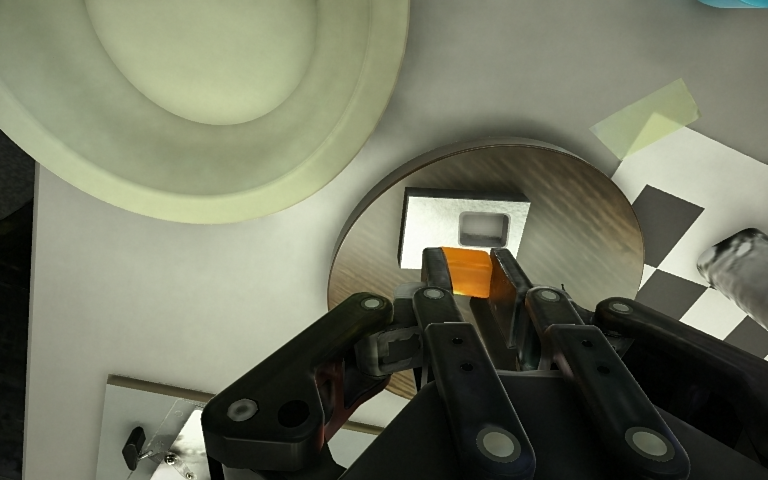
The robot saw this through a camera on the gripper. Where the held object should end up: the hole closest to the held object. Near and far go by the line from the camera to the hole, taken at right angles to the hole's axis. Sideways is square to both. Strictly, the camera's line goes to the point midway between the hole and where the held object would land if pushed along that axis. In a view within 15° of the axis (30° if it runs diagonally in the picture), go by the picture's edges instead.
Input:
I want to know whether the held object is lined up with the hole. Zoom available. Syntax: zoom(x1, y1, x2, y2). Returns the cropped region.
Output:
zoom(320, 120, 530, 330)
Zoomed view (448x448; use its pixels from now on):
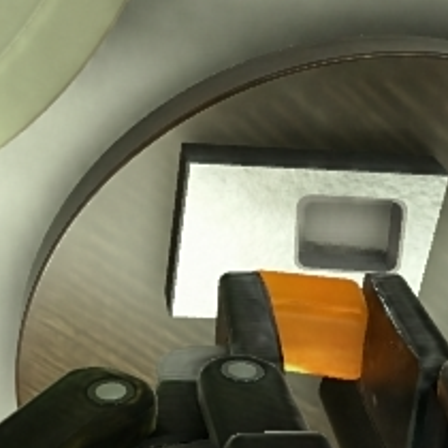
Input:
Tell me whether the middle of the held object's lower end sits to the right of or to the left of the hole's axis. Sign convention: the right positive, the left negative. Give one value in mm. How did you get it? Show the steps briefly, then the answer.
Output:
Leading end at (302,305), hole at (350,236)
Gap along the axis ≈ 27.6 mm
Pushed straight in, it lands at (273,238)
Its miss has a component of 69.3 px to the left
Scale that way ≈ 4.69 px/mm
Offset = 69.3 / 4.69 = 14.8 mm
Answer: -14.8
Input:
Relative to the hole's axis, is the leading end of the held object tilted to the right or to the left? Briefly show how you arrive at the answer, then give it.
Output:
Leading end at (302,305)
10 mm back along its center line: (305,336)
If it were straight, that would be at (314,334)
The difference has a component of 9.0 px to the left
At about 5.59 px/mm, that's 9.0 / 5.59 = 1.6 mm
Its back end leans asin(1.6 / 10) = 9° that way, so its leading end points to the right
Answer: right
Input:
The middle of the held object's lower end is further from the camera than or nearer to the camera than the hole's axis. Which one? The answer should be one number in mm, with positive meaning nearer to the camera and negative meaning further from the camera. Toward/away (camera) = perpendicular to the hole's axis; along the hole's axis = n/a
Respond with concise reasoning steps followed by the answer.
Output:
Leading end at (302,305), hole at (350,236)
Gap along the axis ≈ 27.6 mm
Pushed straight in, it lands at (273,238)
Its miss has a component of 31.9 px nearer to the camera
Scale that way ≈ 3.96 px/mm
Offset = 31.9 / 3.96 = 8.1 mm
Answer: 8.1
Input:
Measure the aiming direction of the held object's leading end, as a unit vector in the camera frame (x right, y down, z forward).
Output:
[0.09, -0.52, 0.85]
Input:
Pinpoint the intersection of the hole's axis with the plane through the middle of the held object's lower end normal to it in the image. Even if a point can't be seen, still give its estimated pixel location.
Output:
(389,302)
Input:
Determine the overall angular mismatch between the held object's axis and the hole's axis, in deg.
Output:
10 degrees
